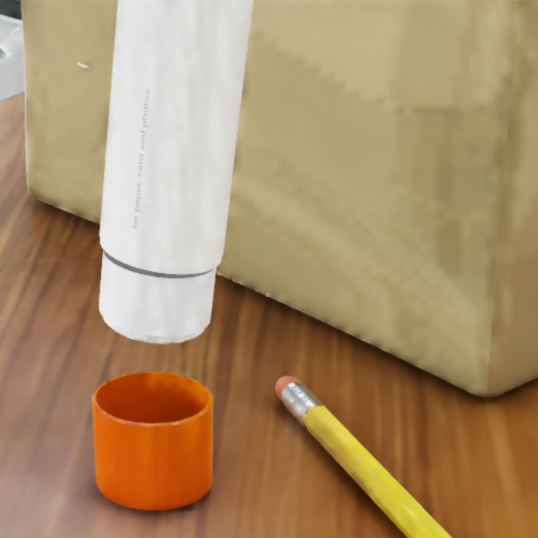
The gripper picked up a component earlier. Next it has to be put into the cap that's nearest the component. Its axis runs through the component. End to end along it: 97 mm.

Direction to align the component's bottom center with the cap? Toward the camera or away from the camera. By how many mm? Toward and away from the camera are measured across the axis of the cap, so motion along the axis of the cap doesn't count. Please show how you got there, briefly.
Bottom at [153, 324], cap at [152, 398]
Gap along the axis ≈ 19.6 mm
Pushed straight in, it lands at [154, 402]
Its miss has a component of 4.1 px toward the camera
Scale that way ≈ 2.07 px/mm
Offset = 4.1 / 2.07 = 2.0 mm
Answer: Away, 2.0 mm
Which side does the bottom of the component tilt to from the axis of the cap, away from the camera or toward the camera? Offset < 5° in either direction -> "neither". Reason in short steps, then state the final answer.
Bottom at [153, 324]
50 mm back along its center line: [178, 106]
If it were straight, that would be at [149, 105]
The difference has a component of 1.0 px away from the camera
At about 1.5 px/mm, that's 1.0 / 1.5 = 0.7 mm
Its rear end leans asin(0.7 / 50) = 1° that way, so its bottom points toward the camera
Answer: neither
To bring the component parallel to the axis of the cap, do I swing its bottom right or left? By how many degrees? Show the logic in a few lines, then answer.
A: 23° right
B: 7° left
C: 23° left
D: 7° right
Bottom at [153, 324]
50 mm back along its center line: [178, 106]
If it were straight, that would be at [149, 105]
The difference has a component of 28.1 px right
At about 4.84 px/mm, that's 28.1 / 4.84 = 5.8 mm
Its rear end leans asin(5.8 / 50) = 7° that way, so its bottom points left
Answer: D
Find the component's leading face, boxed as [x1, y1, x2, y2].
[102, 303, 204, 346]
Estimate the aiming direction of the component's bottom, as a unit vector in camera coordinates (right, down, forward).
[-0.14, 0.89, 0.44]
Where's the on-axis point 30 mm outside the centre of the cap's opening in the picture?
[150, 277]
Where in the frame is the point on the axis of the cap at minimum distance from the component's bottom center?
[151, 320]
